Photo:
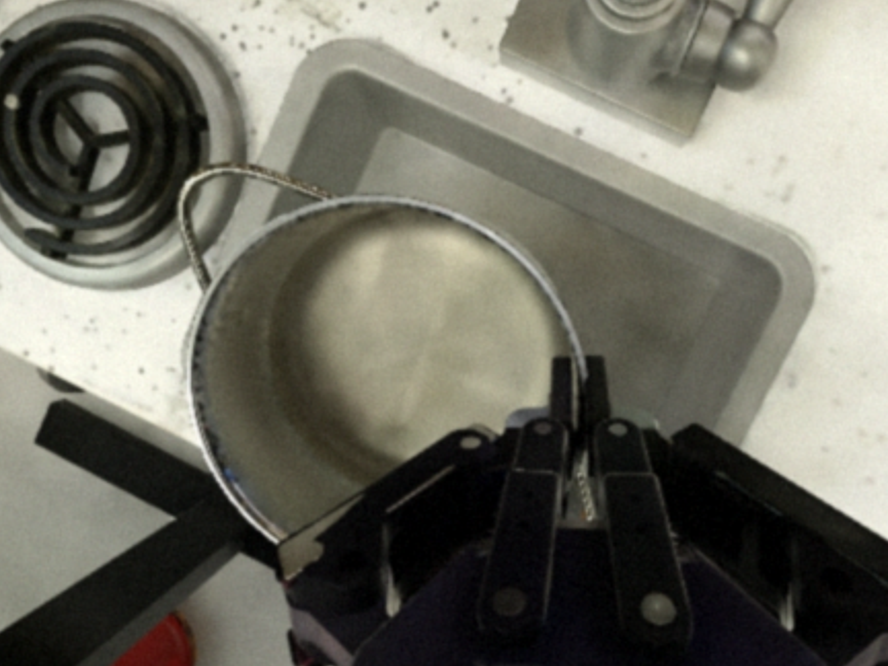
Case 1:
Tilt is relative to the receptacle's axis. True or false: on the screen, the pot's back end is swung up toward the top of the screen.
False

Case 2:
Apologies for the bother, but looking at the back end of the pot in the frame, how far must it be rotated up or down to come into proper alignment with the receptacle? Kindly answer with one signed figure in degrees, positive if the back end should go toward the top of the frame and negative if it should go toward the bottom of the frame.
+8°

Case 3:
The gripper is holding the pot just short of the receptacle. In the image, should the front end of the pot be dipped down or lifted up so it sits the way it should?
down

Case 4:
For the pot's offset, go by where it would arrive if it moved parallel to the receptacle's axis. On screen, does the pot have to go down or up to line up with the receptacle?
Up

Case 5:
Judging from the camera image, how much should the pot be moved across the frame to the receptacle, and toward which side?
20.4 mm toward the right

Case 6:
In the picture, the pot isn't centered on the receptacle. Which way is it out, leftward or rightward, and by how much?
Leftward, 20.4 mm

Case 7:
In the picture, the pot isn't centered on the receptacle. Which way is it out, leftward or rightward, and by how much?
Leftward, 20.4 mm
